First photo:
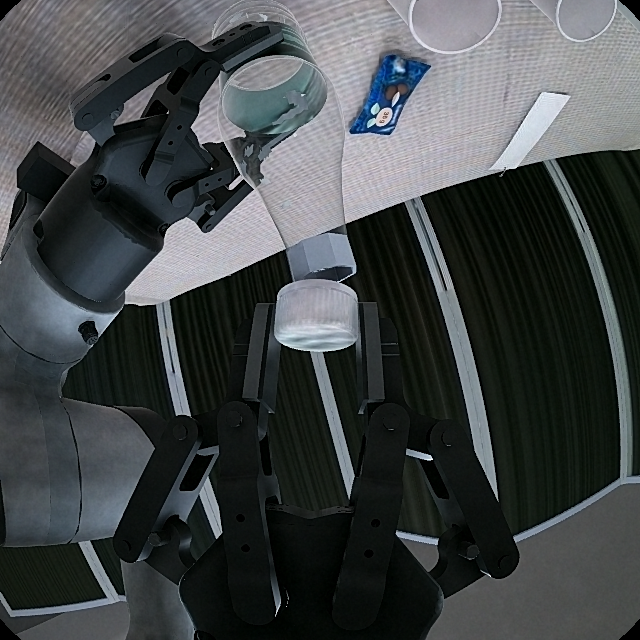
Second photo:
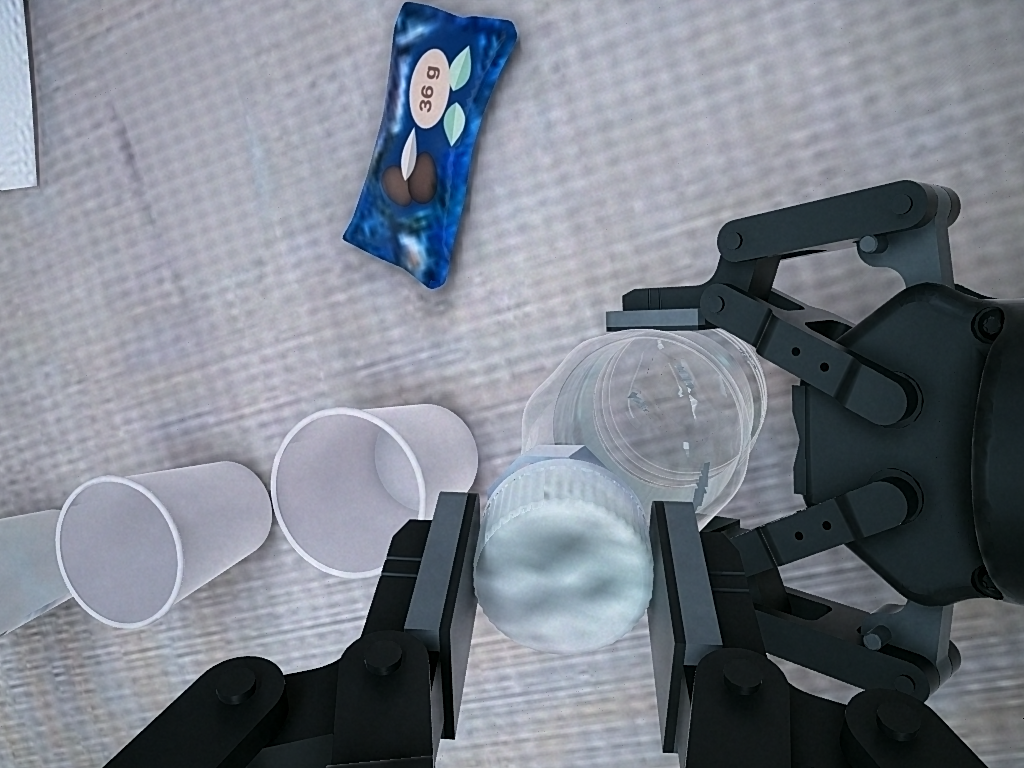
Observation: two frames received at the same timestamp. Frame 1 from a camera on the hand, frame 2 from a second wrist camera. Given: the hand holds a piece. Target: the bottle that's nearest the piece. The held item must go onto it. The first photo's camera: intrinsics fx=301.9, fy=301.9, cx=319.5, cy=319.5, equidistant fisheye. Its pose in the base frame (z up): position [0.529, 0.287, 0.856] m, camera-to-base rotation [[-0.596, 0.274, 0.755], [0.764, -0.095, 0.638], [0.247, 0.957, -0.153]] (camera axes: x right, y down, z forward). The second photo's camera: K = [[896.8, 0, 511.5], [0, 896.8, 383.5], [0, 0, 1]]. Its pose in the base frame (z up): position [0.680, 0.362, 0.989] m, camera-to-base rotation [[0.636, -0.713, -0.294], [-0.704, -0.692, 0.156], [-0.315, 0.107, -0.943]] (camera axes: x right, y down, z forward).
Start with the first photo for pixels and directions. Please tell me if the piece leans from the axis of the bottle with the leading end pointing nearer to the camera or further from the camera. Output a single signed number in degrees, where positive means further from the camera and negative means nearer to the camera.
+16
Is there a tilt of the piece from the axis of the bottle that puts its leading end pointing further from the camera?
yes
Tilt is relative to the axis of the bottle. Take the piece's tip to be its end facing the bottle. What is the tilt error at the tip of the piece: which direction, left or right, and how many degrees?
Right, 14°
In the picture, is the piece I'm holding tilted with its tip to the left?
No
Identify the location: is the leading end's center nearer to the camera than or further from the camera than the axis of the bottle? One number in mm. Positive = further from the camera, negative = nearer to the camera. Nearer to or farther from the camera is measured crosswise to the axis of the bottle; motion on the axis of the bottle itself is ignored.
-0.5
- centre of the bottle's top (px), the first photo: (326, 277)
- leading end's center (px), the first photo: (317, 299)
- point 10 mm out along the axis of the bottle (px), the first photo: (333, 301)
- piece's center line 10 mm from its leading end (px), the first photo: (316, 322)
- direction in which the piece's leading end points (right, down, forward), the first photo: [0.02, -0.92, 0.39]
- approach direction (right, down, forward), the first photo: [-0.25, -0.96, 0.15]
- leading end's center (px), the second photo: (563, 532)
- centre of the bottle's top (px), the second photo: (546, 517)
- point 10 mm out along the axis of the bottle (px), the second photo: (531, 530)
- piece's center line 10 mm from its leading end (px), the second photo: (563, 562)
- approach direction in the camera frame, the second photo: [0.32, -0.11, 0.94]
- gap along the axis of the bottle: 7.8 mm
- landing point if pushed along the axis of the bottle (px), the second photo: (574, 522)
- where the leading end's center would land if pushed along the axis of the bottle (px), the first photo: (312, 280)
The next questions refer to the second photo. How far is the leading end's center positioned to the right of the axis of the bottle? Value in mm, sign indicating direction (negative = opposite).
+5.8
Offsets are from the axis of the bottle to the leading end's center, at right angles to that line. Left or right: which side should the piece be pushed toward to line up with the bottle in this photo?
left
